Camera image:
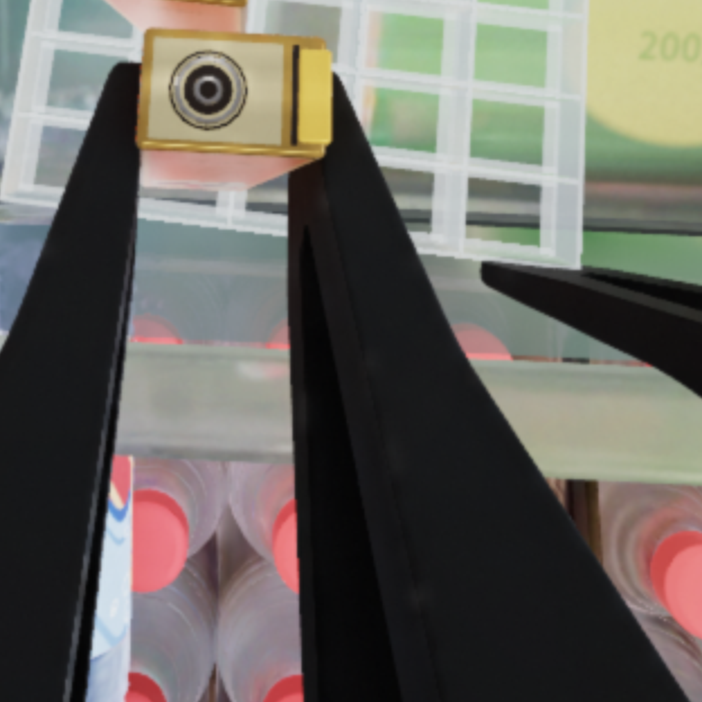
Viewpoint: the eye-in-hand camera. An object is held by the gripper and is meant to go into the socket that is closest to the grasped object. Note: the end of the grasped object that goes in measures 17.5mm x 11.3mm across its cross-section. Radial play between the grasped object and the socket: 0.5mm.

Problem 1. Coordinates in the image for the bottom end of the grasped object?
x=194, y=154

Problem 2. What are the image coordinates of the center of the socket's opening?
x=176, y=176

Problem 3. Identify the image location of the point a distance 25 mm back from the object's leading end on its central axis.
x=202, y=142

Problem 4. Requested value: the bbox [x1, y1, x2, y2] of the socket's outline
[117, 130, 235, 223]

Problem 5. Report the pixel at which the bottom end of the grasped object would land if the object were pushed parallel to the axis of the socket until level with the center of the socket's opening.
x=194, y=154

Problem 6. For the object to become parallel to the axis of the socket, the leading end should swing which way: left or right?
Right

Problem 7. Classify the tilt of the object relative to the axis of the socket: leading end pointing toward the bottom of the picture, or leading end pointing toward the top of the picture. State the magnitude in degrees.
6° down

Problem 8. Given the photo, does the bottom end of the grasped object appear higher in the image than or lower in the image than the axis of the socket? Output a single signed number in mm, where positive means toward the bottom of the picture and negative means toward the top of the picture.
-3.6

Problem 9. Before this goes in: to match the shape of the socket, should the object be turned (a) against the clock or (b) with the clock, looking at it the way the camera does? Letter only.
b

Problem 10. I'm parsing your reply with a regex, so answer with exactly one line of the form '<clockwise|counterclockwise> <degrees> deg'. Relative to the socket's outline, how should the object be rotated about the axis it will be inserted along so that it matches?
clockwise 4 deg
